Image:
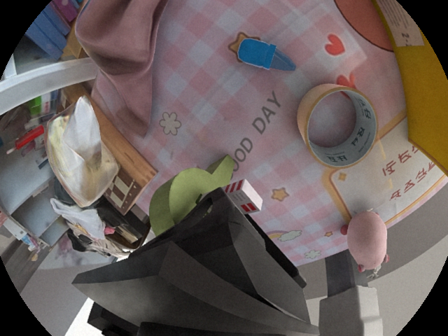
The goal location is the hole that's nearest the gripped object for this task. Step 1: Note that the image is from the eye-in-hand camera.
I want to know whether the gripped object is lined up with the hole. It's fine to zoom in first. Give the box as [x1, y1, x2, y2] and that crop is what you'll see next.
[180, 150, 280, 250]
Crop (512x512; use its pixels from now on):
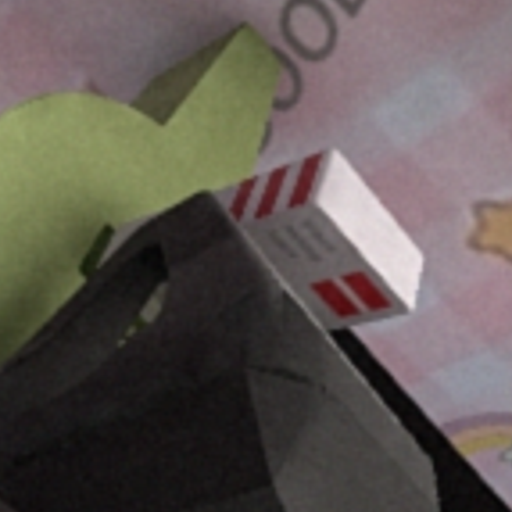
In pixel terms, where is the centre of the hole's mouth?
x=143, y=298
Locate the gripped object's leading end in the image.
x=152, y=293
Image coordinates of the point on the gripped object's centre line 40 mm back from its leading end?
x=341, y=242
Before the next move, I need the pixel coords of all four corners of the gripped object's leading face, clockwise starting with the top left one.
x=117, y=224, x=208, y=312, x=188, y=360, x=91, y=272
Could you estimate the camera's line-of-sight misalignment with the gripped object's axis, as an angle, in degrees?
44°
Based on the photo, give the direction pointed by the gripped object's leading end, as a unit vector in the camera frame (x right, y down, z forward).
[-0.73, 0.33, 0.60]
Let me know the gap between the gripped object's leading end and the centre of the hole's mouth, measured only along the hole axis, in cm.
0.28 cm
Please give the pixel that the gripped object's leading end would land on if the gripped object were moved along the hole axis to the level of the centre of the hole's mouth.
x=141, y=298
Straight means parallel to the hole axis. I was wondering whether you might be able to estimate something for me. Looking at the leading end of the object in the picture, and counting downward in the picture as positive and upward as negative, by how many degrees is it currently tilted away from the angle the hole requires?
-5°
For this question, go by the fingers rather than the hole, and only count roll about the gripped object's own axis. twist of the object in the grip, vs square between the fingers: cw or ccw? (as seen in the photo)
ccw
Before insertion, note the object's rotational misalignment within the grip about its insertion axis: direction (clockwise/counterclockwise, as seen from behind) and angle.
Counterclockwise, 5°
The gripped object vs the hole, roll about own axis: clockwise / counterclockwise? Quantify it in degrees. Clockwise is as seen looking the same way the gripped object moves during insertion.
counterclockwise, 5°
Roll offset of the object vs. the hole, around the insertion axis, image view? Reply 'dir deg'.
ccw 5
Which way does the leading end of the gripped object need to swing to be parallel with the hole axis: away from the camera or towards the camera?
towards
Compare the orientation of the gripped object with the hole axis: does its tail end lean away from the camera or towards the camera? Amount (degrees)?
towards, 6°
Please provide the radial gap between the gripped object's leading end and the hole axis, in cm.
0.04 cm
